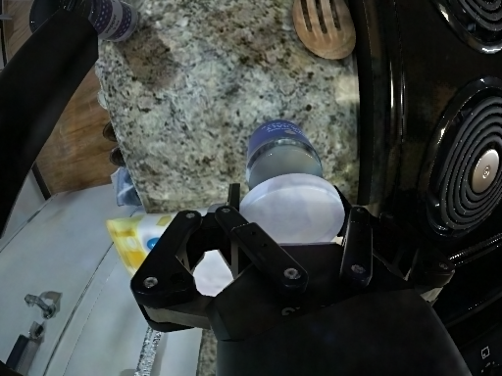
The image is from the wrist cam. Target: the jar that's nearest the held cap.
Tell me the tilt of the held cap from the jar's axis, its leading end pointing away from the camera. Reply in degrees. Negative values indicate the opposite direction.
-10

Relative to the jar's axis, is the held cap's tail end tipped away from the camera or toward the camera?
Away

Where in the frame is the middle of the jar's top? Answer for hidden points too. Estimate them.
(286, 184)

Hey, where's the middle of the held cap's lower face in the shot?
(289, 215)

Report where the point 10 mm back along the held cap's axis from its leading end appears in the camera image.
(292, 227)

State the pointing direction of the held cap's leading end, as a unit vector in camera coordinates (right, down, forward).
[-0.02, -0.63, 0.77]

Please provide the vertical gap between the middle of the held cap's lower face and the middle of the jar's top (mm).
39.4 mm

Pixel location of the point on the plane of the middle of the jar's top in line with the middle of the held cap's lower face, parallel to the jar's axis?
(283, 185)

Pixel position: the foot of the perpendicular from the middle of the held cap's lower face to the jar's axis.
(294, 214)

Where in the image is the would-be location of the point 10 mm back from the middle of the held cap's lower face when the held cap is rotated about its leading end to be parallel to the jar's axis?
(291, 225)
